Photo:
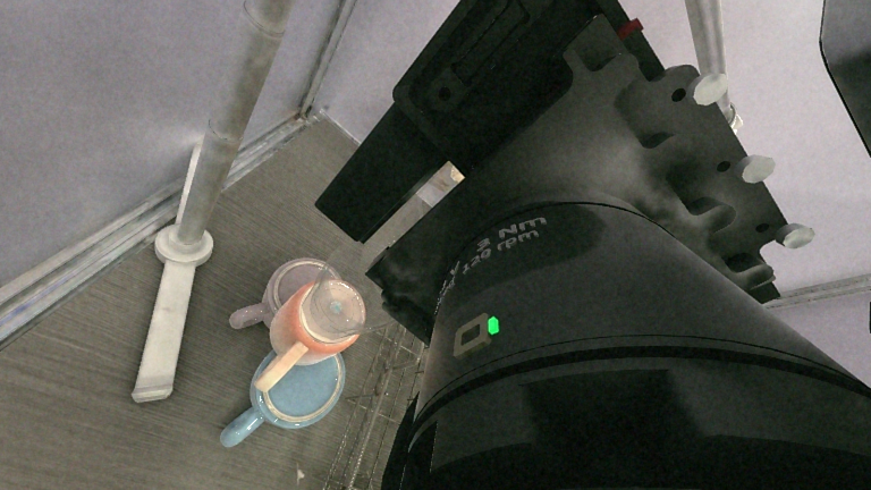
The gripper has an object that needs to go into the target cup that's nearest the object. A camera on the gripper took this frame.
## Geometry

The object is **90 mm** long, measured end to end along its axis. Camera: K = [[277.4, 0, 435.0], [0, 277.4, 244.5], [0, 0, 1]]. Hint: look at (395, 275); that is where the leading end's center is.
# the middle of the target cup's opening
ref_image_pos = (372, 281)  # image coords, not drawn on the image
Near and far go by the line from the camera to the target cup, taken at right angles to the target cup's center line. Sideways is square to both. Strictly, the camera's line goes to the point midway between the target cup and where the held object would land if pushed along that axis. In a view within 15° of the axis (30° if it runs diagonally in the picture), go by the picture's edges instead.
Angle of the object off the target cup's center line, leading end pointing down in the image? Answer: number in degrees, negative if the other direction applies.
-1
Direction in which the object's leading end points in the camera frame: [-0.62, 0.39, 0.68]
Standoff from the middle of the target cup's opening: 32.1 mm
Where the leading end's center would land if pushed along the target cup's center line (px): (376, 288)
